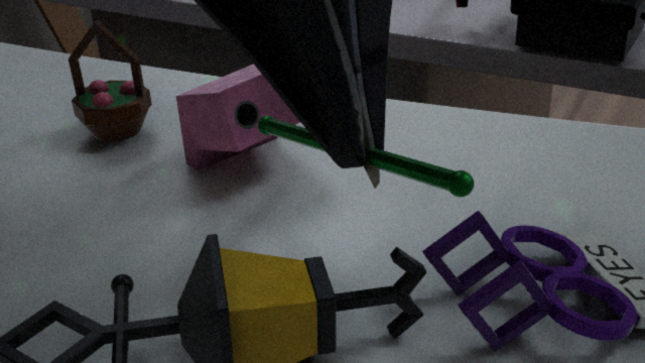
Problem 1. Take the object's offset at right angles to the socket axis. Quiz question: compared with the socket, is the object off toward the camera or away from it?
Away from it

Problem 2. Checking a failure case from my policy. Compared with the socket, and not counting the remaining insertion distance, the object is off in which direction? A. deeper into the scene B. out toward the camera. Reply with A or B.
A

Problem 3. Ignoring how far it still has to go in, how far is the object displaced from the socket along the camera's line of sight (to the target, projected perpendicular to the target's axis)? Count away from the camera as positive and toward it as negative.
+1.1 mm

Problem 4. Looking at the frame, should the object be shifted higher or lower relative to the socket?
Higher

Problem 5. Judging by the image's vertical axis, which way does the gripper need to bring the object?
Up

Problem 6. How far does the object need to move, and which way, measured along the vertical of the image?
2.6 mm toward the top

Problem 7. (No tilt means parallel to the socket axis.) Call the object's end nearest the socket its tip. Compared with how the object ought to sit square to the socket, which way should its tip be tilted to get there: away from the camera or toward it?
Away from the camera

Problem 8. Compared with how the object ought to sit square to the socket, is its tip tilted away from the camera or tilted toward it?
Toward it

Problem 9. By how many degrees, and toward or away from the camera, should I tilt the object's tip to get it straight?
3 degrees, away from the camera.

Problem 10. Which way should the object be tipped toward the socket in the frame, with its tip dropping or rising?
dropping

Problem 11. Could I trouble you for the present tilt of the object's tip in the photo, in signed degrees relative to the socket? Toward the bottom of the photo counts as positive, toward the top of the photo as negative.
-9°

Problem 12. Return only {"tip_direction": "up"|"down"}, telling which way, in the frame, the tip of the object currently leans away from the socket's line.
{"tip_direction": "up"}
